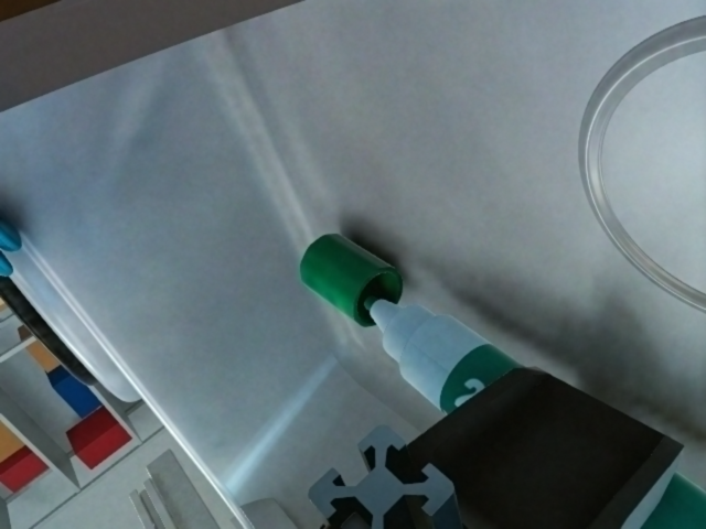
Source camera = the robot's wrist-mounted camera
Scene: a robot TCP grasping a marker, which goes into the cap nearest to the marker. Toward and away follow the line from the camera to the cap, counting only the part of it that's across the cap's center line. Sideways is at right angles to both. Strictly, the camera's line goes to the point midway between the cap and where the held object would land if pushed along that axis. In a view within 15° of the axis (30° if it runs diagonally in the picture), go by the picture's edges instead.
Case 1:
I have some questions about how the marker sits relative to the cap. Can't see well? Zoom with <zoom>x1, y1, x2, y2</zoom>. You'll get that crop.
<zoom>280, 210, 480, 410</zoom>
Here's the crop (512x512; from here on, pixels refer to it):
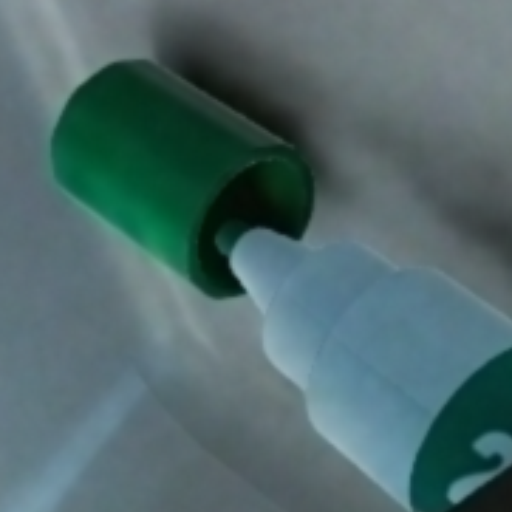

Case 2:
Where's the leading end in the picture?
(227, 232)

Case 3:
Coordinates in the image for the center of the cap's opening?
(254, 224)

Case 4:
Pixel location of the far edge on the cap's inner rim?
(289, 248)

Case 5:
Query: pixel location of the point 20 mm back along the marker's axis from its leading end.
(366, 341)

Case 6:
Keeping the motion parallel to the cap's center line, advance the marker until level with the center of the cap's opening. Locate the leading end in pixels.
(221, 228)

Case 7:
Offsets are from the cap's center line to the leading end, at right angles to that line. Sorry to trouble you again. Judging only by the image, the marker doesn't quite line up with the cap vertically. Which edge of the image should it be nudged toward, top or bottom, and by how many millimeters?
Top, 2.1 mm

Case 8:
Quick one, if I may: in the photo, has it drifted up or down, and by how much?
Down, 2.1 mm

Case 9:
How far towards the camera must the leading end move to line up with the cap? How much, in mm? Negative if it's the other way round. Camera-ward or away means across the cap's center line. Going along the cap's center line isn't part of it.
-3.8

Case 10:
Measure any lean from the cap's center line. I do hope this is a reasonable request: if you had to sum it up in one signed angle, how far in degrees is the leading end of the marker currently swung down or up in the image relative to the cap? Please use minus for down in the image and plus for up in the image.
+3°
